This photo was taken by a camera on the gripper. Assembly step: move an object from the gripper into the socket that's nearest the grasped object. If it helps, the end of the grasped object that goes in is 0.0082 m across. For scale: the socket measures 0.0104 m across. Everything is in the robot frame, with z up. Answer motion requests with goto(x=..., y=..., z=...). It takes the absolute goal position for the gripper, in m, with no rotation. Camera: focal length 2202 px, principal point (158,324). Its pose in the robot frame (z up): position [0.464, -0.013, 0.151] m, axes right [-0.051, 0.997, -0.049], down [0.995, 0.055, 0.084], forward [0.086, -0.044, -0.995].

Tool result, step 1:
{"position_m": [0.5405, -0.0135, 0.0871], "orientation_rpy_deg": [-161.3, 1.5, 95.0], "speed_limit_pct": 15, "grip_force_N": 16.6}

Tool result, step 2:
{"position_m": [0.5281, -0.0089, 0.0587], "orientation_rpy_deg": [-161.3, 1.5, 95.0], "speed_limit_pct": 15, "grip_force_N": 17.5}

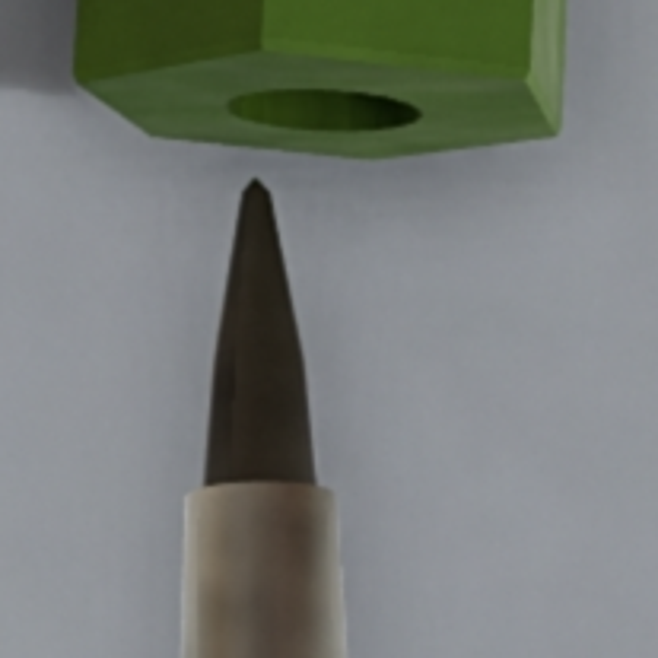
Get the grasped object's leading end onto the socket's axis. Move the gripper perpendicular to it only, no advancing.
goto(x=0.5288, y=-0.0055, z=0.0553)
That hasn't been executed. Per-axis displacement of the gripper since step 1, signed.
[-0.0124, 0.0046, -0.0284]
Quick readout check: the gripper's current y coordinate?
-0.0089
